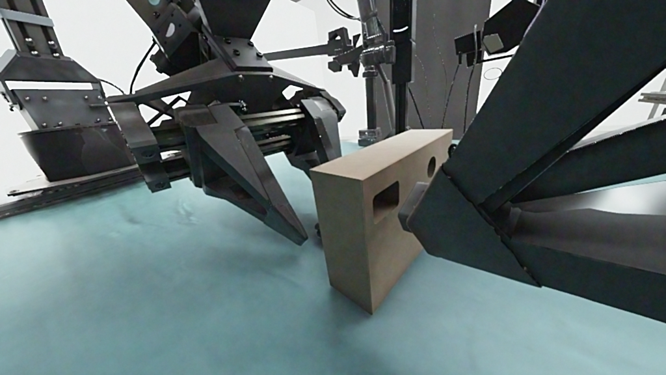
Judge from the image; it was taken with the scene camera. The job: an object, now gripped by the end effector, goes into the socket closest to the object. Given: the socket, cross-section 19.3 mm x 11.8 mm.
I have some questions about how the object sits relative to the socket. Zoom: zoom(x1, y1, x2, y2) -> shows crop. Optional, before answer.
zoom(330, 150, 430, 250)
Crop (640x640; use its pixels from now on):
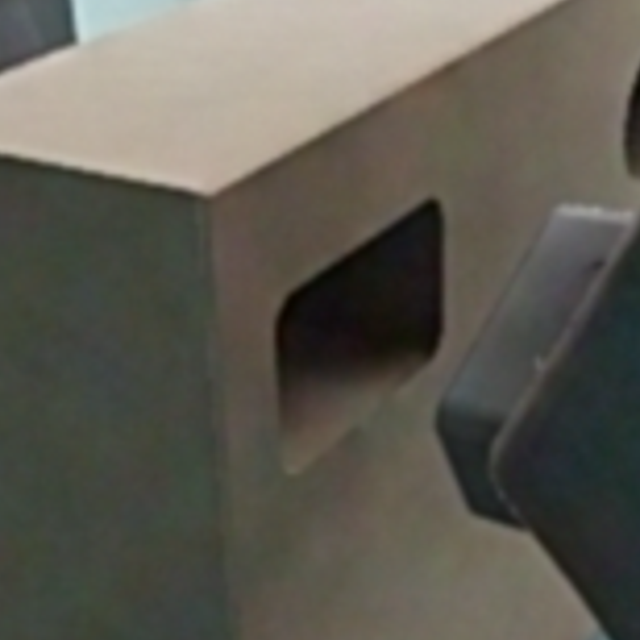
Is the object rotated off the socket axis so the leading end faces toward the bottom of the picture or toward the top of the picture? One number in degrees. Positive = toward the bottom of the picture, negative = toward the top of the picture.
1
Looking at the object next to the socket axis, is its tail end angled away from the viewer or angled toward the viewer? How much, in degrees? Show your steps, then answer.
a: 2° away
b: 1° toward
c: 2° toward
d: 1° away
If it were straight, the object would be seen about 68° from end-on
It's seen about 66° from end-on
Its tail end leans 68 - 66 = 2° toward the viewer, so its leading end points away from the viewer
Answer: c
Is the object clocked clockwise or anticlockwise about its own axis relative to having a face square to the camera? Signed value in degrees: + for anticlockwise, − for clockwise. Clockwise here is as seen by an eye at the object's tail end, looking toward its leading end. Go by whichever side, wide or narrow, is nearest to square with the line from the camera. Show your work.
Across its leading end, its midline runs from (442, 472) to (569, 249)
Square to the camera, that would run from (476, 502) to (541, 209)
So it's rolled about 35° clockwise
Answer: -35
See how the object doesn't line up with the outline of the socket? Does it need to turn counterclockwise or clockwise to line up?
clockwise
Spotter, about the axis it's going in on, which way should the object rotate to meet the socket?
Clockwise
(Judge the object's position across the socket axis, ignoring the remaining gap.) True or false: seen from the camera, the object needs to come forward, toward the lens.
True
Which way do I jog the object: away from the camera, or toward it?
toward
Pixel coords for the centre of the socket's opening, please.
(366, 330)
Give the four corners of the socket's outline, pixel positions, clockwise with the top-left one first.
(272, 304), (443, 188), (443, 351), (282, 486)
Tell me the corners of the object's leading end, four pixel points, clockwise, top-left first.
(552, 191), (584, 304), (463, 524), (418, 417)
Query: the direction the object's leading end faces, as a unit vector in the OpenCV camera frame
[-0.69, -0.15, 0.71]
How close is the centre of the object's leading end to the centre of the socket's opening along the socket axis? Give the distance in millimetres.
8.2 mm
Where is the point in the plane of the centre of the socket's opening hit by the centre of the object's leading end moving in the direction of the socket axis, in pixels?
(381, 324)
